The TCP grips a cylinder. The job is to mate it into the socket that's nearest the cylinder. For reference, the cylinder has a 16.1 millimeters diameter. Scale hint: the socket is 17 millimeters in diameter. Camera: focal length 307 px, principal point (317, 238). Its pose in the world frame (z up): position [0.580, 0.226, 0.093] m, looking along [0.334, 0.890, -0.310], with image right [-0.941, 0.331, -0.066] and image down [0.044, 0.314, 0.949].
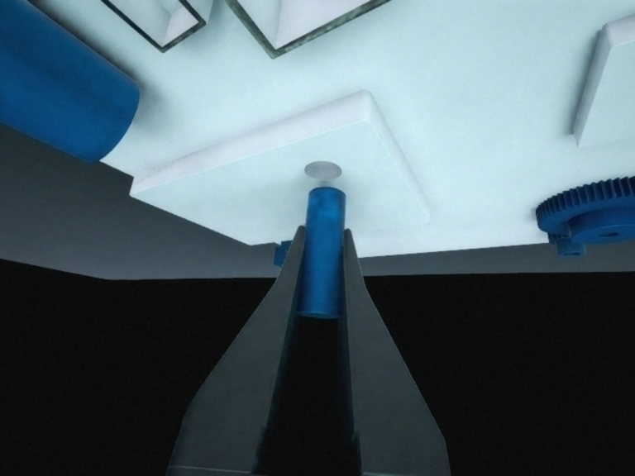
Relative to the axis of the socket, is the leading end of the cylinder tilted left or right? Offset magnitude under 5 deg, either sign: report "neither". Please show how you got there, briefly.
Leading end at (327, 195)
30 mm back along its center line: (322, 264)
If it were straight, that would be at (323, 264)
The difference has a component of 0.9 px left
At about 2.57 px/mm, that's 0.9 / 2.57 = 0.4 mm
Its back end leans asin(0.4 / 30) = 1° that way, so its leading end points right
Answer: neither
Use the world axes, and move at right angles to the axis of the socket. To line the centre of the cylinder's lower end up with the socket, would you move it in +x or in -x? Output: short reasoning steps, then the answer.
Move right ≈ -2.5 mm, along [-0.94, 0.34, 0.00]
Move away from the camera ≈ 7.3 mm, along [0.34, 0.94, 0.00]
x: -2.5 × -0.94 + 7.3 × 0.34 = 4.8 mm
Answer: +x
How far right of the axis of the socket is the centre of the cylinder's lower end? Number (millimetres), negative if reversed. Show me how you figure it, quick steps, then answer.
Leading end at (327, 195), socket at (323, 171)
Gap along the axis ≈ 15.6 mm
Pushed straight in, it lands at (329, 163)
Its miss has a component of 5.6 px right
Scale that way ≈ 2.23 px/mm
Offset = 5.6 / 2.23 = 2.5 mm
Answer: +2.5
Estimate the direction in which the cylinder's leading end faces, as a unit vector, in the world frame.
[0.01, 0.05, -1.00]
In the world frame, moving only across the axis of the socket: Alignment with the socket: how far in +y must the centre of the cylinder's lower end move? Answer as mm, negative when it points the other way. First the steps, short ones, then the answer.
Move right ≈ -2.5 mm, along [-0.94, 0.34, 0.00]
Move away from the camera ≈ 7.3 mm, along [0.34, 0.94, 0.00]
y: -2.5 × 0.34 + 7.3 × 0.94 = 6.0 mm
Answer: +6.0
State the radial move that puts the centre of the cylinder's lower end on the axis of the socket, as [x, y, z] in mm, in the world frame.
[4.8, 6.0, 0.0]
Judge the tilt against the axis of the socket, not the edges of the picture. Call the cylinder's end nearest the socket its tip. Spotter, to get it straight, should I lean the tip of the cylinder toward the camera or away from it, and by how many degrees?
Toward the camera, 3°
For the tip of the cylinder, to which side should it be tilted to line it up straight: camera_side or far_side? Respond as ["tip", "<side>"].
["tip", "camera_side"]
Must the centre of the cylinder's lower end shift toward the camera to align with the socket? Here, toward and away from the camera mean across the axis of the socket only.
no
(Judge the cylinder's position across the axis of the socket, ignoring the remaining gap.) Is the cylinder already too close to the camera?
Yes
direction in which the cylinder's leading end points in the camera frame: [0.08, -0.93, 0.35]
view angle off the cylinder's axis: 61 deg
